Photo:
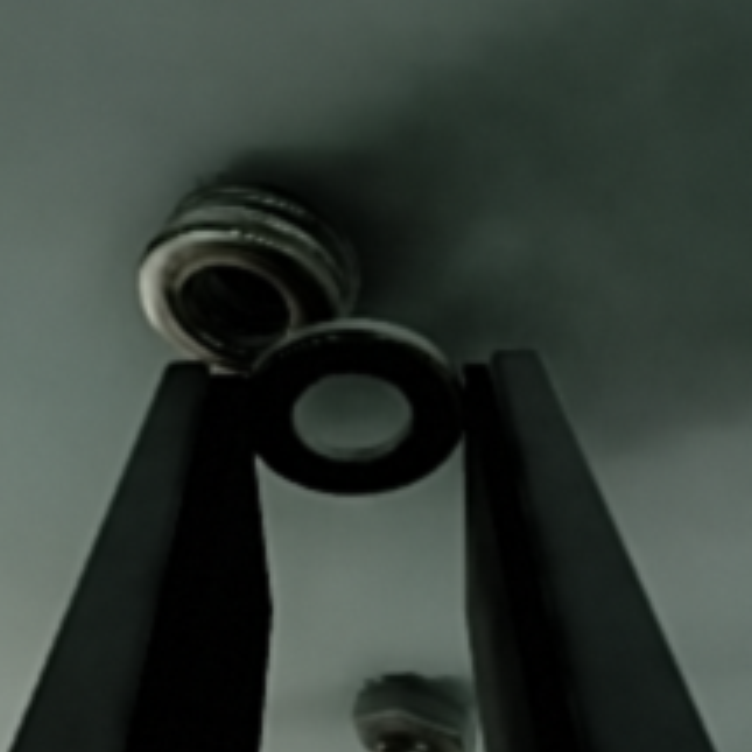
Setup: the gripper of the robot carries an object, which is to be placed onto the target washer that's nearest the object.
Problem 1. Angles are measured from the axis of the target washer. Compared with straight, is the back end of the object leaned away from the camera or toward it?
Toward the camera

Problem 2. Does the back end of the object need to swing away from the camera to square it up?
Yes

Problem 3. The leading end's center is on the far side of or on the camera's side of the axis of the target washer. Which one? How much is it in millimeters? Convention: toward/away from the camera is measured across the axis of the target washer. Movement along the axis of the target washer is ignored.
far side, 0.6 mm

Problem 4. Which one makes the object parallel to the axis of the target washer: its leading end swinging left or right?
right

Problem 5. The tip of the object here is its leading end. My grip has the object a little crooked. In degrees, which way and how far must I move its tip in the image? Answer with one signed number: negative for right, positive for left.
-11°
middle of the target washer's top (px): (234, 309)
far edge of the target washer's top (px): (216, 374)
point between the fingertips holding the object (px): (357, 495)
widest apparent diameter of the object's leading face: 222 px
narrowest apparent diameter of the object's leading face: 164 px
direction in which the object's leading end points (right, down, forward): [0.06, -0.59, 0.81]
